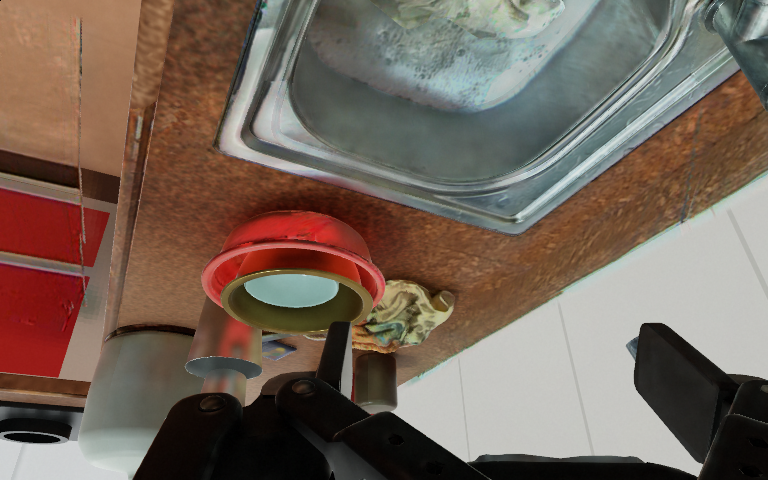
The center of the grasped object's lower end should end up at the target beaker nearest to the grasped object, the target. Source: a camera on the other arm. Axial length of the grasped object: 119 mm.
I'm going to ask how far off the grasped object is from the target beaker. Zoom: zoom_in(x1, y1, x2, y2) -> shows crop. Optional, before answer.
zoom_in(150, 290, 280, 420)
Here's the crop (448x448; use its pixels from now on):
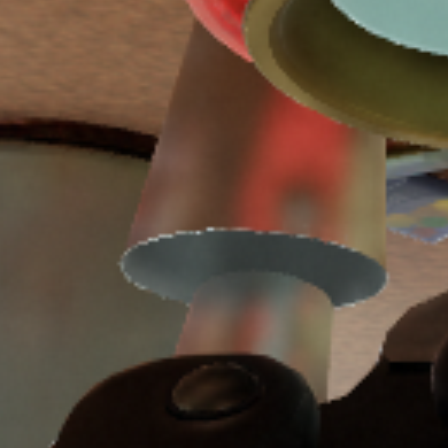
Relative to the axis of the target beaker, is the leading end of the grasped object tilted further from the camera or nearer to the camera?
further
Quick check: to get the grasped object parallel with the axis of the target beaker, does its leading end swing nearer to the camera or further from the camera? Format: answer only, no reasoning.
nearer
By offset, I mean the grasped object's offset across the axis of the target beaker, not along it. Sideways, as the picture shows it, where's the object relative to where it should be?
Too far right
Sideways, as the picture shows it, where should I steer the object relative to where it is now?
Further left
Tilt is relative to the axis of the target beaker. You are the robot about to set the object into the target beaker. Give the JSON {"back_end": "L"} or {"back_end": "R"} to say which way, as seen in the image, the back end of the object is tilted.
{"back_end": "L"}
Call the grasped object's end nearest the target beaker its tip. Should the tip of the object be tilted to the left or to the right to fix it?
The tip should be tilted to the left.
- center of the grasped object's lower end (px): (265,297)
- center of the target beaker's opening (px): (256,273)
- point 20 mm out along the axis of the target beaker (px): (249,319)
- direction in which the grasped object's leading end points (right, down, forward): [-0.01, -0.77, 0.64]
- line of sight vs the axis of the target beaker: 72 deg
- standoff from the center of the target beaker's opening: 10 mm
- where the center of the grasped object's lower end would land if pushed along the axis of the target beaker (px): (268,274)
